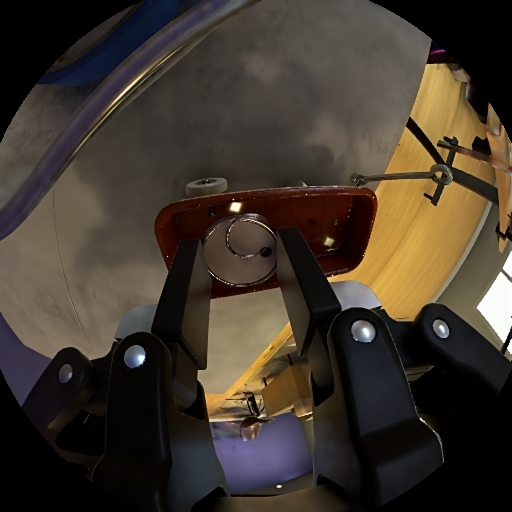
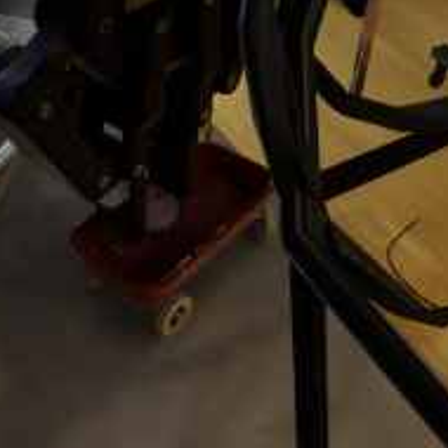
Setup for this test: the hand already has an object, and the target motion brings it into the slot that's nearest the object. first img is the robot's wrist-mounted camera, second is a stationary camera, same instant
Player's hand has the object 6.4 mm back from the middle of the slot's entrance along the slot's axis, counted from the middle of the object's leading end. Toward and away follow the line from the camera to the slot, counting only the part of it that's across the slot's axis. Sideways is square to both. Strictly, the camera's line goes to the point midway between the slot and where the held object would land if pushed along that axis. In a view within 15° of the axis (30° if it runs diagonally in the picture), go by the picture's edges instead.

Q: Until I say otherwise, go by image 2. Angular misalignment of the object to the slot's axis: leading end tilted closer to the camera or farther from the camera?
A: farther
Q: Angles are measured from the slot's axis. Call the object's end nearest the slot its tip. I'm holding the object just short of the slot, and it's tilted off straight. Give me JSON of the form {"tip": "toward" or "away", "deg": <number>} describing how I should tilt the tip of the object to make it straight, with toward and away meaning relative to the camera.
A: {"tip": "toward", "deg": 4}
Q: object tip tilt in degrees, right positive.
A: 4
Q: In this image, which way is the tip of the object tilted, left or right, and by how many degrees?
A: Right, 4 degrees
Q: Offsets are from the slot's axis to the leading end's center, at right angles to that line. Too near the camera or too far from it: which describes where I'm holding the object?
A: Too near the camera.
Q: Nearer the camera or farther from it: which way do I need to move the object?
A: Farther from it.
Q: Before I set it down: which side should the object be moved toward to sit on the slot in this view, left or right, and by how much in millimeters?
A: Right, 14.6 millimeters
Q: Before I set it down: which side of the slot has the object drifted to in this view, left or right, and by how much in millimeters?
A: Left, 14.6 millimeters
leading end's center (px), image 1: [243, 251]
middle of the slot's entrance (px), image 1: [282, 247]
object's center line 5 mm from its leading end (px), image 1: [243, 259]
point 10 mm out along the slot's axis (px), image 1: [290, 260]
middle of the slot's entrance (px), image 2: [181, 205]
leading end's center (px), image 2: [146, 208]
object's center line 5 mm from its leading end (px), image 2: [146, 199]
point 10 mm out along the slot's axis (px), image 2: [182, 187]
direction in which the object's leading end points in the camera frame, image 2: [-0.05, 0.83, 0.56]
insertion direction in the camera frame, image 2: [-0.11, 0.86, 0.49]
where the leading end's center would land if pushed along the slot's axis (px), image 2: [146, 219]
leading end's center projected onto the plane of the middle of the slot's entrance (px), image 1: [240, 242]
